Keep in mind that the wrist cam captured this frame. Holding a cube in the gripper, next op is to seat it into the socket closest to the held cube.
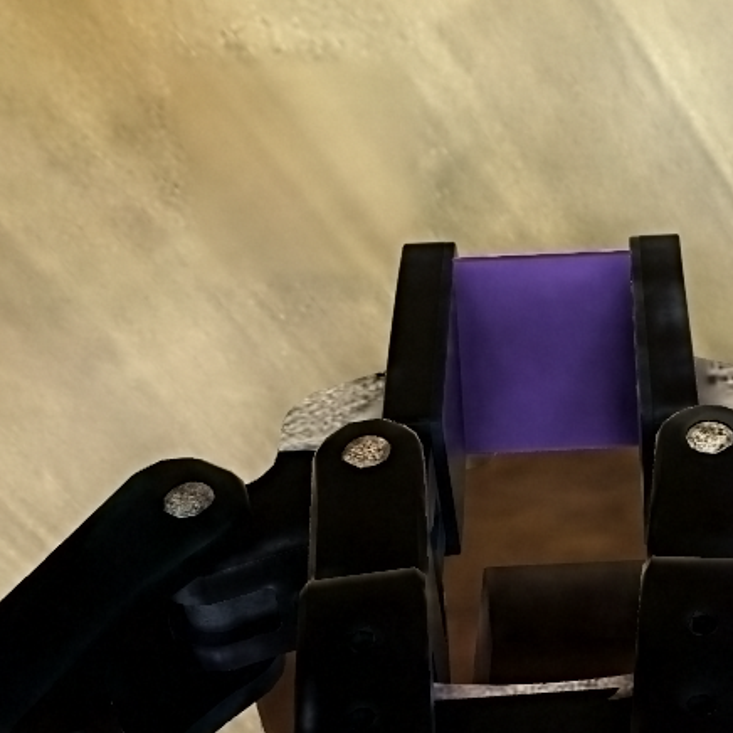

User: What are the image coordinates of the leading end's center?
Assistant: (554, 438)
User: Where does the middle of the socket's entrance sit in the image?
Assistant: (570, 619)
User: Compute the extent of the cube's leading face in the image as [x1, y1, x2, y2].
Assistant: [454, 422, 651, 456]
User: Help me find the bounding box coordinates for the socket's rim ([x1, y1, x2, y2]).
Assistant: [471, 558, 667, 687]
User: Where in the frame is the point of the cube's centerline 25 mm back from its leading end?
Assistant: (546, 256)
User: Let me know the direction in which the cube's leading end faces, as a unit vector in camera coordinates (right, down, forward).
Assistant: [0.04, 1.00, 0.07]
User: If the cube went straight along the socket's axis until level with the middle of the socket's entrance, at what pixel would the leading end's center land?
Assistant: (569, 620)
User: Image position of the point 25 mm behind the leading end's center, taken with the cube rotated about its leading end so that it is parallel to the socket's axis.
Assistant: (541, 276)
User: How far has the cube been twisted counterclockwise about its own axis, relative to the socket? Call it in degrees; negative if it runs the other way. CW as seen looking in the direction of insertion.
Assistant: 2
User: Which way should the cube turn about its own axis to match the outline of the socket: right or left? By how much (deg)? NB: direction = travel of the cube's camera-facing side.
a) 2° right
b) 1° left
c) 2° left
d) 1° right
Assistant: c
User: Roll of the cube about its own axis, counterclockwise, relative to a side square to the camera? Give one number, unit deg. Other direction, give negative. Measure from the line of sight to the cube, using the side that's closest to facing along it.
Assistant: -1
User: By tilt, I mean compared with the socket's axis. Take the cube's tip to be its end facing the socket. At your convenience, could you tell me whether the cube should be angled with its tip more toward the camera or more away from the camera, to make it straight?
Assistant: Away
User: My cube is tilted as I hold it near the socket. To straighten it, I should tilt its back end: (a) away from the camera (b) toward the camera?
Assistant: b
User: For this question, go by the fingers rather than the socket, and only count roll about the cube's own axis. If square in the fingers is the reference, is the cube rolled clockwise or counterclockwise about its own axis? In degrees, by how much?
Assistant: Counterclockwise, 1°
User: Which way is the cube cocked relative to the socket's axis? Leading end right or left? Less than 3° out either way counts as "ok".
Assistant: ok
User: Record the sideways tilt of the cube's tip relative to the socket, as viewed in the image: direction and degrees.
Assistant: Left, 2°
